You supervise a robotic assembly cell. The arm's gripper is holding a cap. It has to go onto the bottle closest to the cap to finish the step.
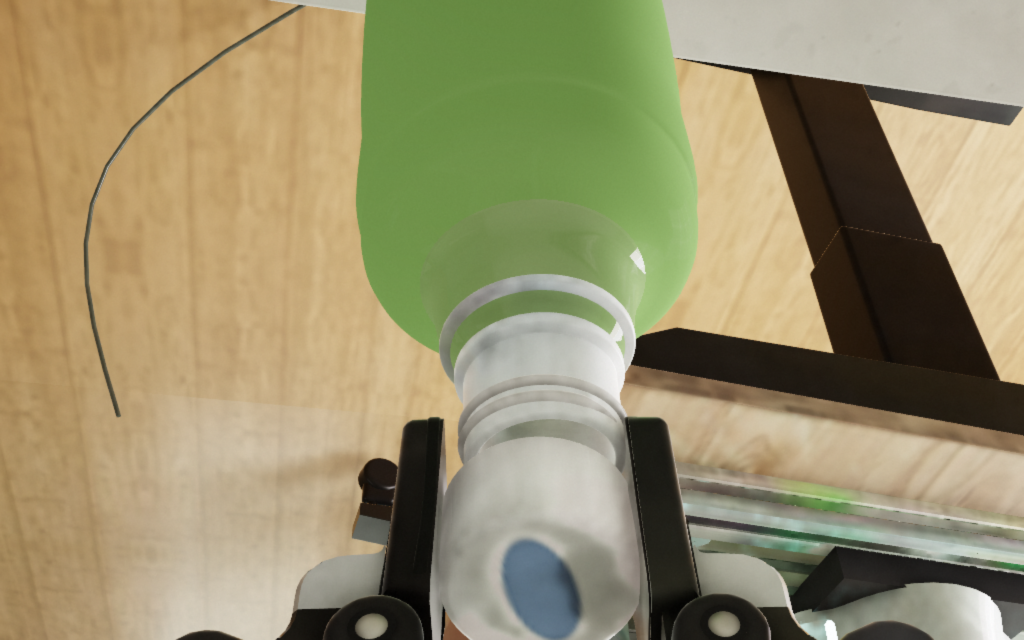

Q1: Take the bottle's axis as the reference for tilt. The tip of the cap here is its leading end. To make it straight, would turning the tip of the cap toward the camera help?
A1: Yes

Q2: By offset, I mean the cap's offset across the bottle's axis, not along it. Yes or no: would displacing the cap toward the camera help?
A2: Yes

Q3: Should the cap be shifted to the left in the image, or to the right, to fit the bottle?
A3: It should be shifted to the right.

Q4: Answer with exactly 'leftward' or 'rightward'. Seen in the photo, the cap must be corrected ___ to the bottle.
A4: rightward

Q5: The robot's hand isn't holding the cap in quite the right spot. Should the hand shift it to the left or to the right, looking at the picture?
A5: It should shift it to the right.
